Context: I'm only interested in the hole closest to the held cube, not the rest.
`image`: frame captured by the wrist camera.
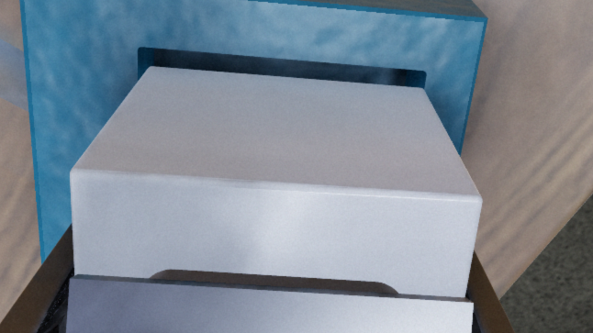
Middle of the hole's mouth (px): (275, 186)
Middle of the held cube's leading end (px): (279, 201)
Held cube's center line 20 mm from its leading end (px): (277, 237)
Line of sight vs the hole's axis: 28°
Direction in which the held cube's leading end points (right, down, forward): [-0.05, -0.39, 0.92]
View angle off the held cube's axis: 24°
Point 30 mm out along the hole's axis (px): (274, 247)
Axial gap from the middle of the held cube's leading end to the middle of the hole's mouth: 0.88 cm
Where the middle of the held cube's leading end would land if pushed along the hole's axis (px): (280, 185)
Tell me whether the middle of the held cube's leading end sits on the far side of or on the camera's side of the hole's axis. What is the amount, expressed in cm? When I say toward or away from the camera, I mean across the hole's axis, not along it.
0.05 cm to the camera's side
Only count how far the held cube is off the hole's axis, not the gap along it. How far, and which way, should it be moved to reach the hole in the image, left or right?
1.2 mm left
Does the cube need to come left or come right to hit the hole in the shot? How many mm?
Left, 1.2 mm
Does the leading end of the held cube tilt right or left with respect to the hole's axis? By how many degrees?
1° right
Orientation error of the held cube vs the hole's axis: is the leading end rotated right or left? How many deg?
1° right
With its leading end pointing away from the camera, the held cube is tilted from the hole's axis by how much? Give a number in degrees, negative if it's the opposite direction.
4
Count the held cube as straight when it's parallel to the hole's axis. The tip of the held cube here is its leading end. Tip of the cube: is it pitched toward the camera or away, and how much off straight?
Away, 4°
